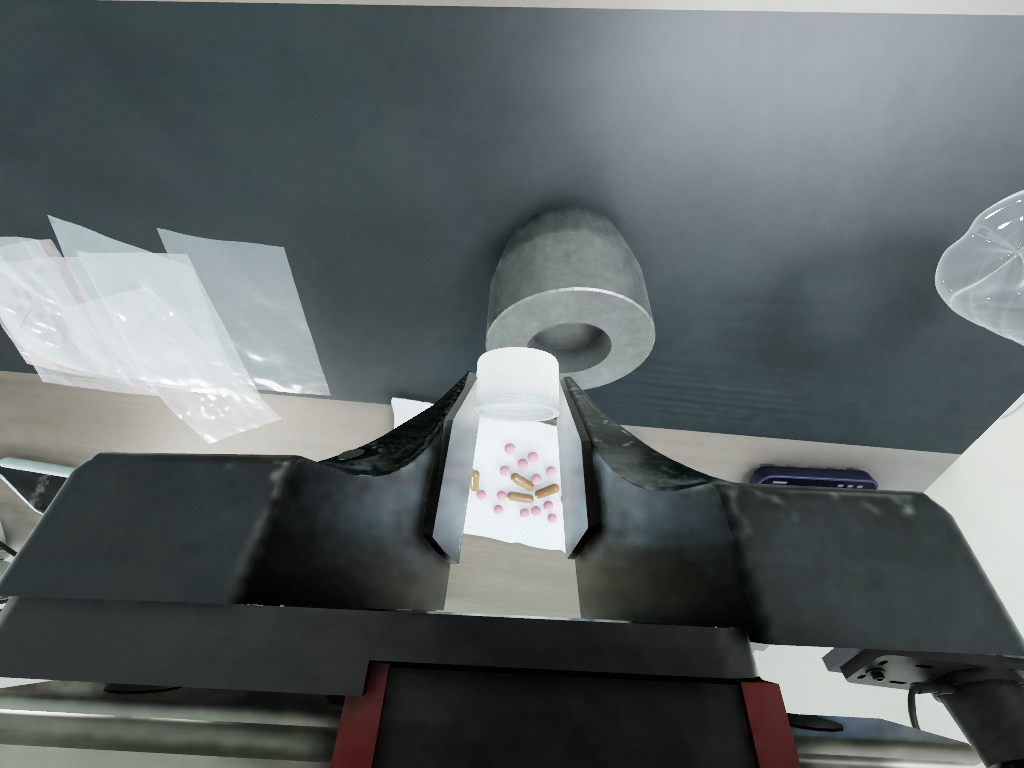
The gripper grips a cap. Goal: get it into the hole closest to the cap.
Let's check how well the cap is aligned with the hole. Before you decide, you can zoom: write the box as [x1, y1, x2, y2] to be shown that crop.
[420, 230, 740, 550]
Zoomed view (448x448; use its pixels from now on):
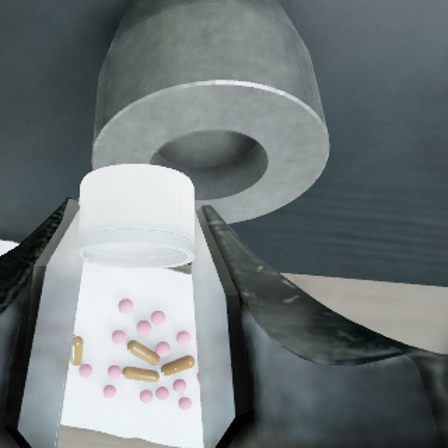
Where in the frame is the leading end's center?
(137, 183)
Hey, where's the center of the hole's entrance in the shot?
(207, 168)
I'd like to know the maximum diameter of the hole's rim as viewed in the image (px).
120 px
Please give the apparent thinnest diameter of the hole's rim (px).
70 px
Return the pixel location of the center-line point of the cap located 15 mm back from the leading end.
(135, 235)
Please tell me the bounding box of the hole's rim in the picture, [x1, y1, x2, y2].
[148, 129, 268, 199]
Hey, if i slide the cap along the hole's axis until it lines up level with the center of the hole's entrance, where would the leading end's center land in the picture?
(137, 171)
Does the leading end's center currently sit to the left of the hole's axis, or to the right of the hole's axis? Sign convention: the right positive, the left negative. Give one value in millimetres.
-19.7
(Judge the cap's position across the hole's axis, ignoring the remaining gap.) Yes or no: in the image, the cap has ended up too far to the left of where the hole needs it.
Yes
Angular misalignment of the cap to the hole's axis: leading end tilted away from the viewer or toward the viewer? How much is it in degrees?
Toward, 14 deg
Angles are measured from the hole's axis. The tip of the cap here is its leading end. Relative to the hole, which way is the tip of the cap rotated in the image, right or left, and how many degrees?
Right, 2 degrees
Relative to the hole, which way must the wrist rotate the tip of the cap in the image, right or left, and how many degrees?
Left, 2 degrees
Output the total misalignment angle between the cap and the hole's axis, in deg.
14 deg
